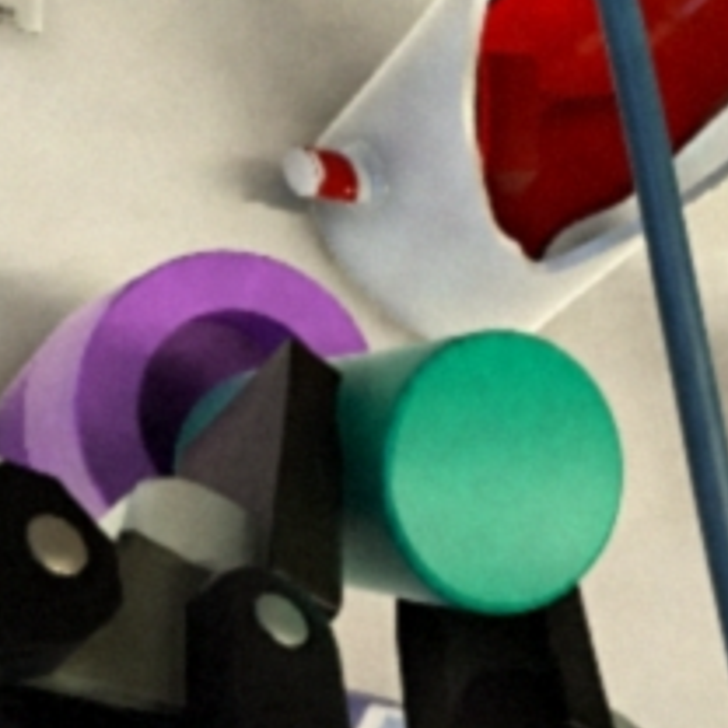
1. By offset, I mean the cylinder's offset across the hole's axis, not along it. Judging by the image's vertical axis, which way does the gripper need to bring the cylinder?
Up
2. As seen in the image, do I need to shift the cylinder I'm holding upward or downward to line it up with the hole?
upward
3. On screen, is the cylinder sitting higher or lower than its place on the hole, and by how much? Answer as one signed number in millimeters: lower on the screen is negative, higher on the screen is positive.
-8.3 mm
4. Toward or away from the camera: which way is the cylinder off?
Away from the camera
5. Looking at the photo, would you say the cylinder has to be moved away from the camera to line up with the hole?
No
